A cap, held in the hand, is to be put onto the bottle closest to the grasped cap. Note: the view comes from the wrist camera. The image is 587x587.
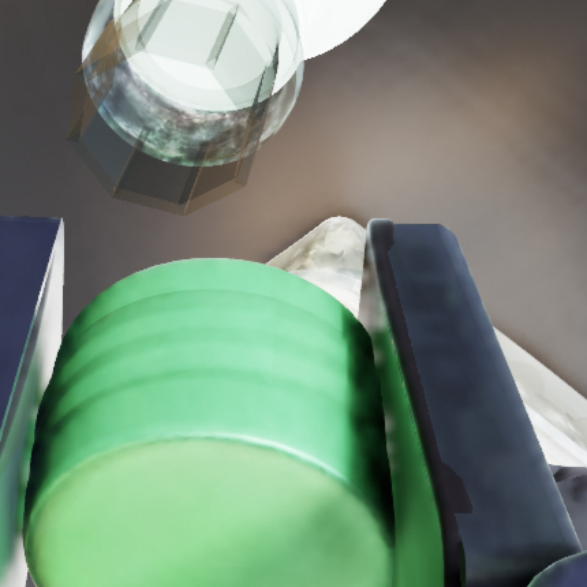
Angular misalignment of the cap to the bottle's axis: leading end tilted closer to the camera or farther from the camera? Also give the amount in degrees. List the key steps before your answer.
If it were straight, the cap would be seen about 44° from end-on
It's seen about 43° from end-on
Its tail end leans 44 - 43 = 1° closer to the camera, so its leading end points farther from the camera
=> 1° farther

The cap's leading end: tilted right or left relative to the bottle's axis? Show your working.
Leading end at [220, 380]
10 mm back along its center line: [214, 479]
If it were straight, that would be at [195, 477]
The difference has a component of 17.6 px right
At about 14.18 px/mm, that's 17.6 / 14.18 = 1.2 mm
Its tail end leans asin(1.2 / 10) = 7° that way, so its leading end points left
=> left

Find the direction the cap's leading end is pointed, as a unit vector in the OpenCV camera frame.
[0.06, -0.50, 0.86]

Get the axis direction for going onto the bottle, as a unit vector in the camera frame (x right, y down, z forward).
[0.19, -0.49, 0.85]

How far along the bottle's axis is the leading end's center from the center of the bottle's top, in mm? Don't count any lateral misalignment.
31.7 mm

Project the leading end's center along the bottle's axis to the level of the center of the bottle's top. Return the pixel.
[273, 169]

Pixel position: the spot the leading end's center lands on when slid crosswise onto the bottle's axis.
[73, 328]
